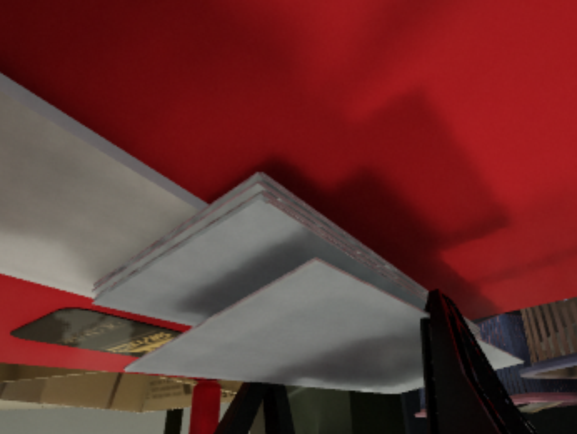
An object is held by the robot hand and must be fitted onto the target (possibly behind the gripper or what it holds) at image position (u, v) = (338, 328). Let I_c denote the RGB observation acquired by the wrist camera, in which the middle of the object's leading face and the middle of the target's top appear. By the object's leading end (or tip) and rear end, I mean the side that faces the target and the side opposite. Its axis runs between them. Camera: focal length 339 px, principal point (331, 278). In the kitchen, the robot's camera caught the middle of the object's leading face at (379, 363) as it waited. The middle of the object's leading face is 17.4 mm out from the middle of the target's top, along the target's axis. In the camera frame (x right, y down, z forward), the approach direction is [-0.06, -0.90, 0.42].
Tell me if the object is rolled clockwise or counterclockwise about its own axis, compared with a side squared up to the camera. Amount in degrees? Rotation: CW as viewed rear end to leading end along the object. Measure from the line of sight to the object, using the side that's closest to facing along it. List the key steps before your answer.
Across its leading end, its midline runs from (311, 384) to (471, 334)
Square to the camera, that would run from (289, 378) to (475, 346)
So it's rolled about 30° counterclockwise
Answer: 30° counterclockwise

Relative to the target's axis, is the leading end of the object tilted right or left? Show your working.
Leading end at (379, 363)
10 mm back along its center line: (384, 386)
If it were straight, that would be at (382, 386)
The difference has a component of 1.7 px right
At about 2.34 px/mm, that's 1.7 / 2.34 = 0.7 mm
Its rear end leans asin(0.7 / 10) = 4° that way, so its leading end points left
Answer: left

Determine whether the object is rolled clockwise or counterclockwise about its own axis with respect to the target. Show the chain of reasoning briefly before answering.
Across its leading end, its midline runs from (311, 384) to (471, 334)
Matched to the target, that would run from (308, 384) to (473, 335)
So it's rolled about 3° counterclockwise
Answer: counterclockwise

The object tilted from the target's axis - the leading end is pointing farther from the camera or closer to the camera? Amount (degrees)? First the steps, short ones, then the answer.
If it were straight, the object would be seen about 79° from end-on
It's seen about 77° from end-on
Its rear end leans 79 - 77 = 2° closer to the camera, so its leading end points farther from the camera
Answer: 2° farther
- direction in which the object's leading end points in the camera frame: [-0.13, -0.88, 0.46]
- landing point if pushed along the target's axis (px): (375, 325)
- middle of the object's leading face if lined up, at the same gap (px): (341, 365)
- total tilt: 5°
